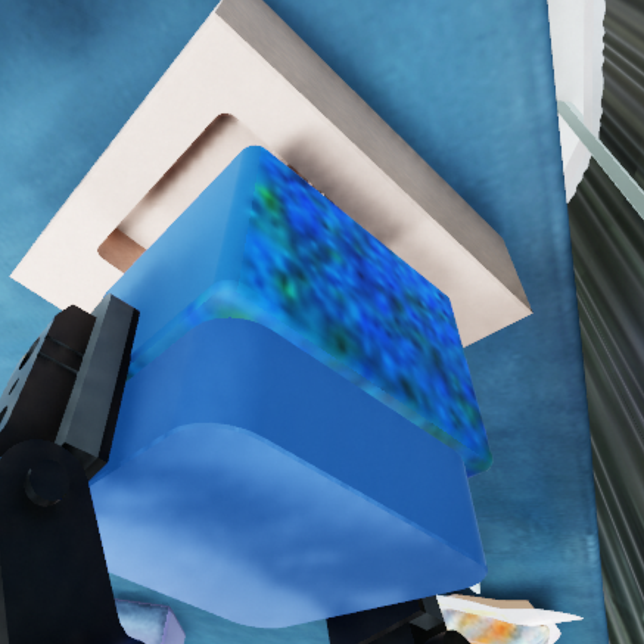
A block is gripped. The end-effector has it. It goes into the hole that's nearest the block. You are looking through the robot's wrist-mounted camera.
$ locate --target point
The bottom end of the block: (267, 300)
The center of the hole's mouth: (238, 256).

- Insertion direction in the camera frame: [0.16, -0.62, 0.77]
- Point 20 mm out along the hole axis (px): (228, 303)
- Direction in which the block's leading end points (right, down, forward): [0.12, -0.65, 0.75]
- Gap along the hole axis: 22.6 mm
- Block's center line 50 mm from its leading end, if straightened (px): (239, 487)
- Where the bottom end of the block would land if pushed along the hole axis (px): (276, 247)

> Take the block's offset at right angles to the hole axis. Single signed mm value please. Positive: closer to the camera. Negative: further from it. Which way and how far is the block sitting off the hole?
6.2

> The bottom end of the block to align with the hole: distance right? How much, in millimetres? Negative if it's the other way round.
-10.1

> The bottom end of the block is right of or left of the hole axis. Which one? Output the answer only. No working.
Right

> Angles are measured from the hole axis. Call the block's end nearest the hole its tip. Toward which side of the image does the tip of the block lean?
Left

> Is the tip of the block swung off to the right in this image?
No.
